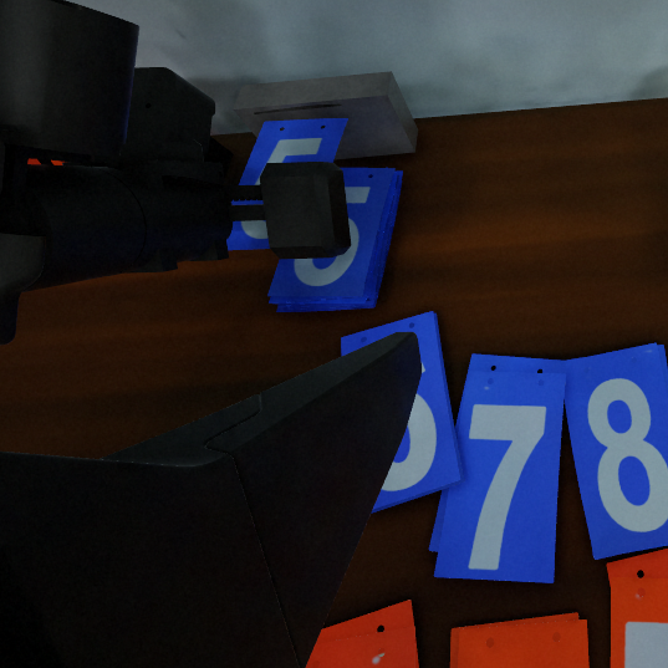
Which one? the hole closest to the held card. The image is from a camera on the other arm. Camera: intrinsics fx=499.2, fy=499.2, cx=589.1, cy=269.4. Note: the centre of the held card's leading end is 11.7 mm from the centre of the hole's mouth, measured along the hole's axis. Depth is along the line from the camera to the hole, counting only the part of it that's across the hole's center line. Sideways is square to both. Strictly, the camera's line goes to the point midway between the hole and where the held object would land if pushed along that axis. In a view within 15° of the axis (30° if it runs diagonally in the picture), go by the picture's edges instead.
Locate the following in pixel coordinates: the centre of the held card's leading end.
[305, 118]
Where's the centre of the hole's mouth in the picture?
[297, 108]
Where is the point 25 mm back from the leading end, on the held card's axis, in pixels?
[298, 139]
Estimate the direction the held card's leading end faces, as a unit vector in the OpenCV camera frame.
[-0.03, -0.87, 0.49]
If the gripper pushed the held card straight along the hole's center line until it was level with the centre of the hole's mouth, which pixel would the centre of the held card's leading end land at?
[308, 110]
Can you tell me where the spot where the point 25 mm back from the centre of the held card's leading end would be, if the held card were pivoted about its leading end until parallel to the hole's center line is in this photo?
[299, 138]
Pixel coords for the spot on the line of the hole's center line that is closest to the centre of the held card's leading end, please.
[294, 117]
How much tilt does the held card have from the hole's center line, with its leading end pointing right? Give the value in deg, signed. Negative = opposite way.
1
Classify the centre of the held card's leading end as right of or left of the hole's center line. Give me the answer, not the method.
Right
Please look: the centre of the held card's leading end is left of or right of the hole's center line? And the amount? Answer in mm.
Right, 8.7 mm
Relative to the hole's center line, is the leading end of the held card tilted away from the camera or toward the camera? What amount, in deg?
Toward, 3°
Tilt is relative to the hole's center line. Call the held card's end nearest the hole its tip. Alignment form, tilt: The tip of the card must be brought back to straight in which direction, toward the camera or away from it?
The tip must be brought back 3° away from the camera.
